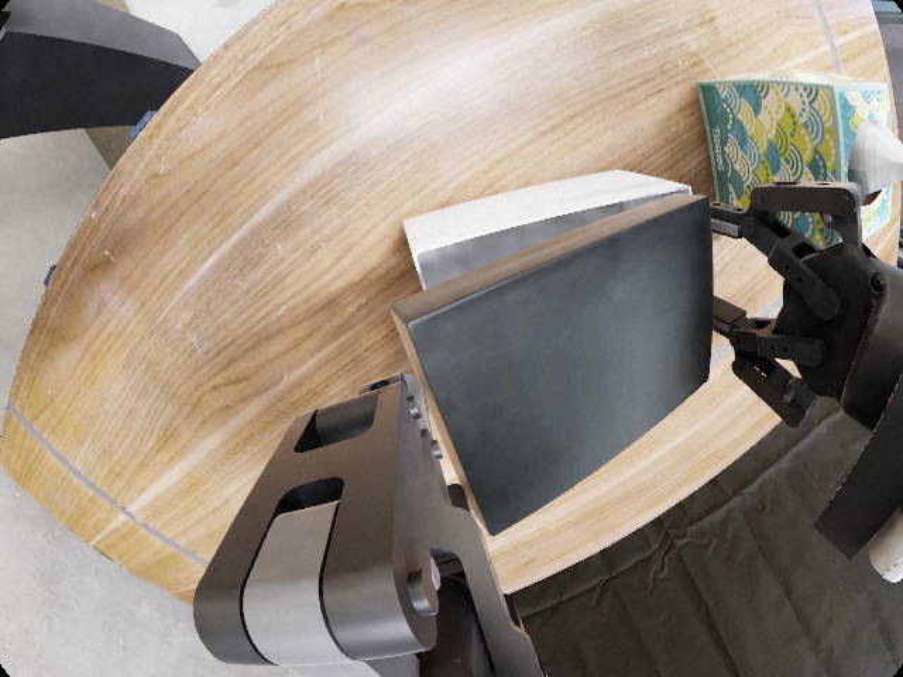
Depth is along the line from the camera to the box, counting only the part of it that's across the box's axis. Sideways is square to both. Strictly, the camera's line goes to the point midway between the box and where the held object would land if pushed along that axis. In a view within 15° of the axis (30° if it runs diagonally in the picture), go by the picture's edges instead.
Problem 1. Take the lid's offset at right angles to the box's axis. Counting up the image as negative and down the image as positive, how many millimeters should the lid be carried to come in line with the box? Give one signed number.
-11.8 mm
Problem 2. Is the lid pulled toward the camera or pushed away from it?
pulled
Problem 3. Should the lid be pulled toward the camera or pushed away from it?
pushed
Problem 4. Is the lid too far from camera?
No
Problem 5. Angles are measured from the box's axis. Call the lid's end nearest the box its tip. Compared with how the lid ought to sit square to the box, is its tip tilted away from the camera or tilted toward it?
Toward it
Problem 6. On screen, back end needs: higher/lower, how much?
Lower, 16°
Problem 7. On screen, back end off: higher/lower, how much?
Higher, 16°
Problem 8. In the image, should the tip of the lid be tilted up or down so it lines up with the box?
up
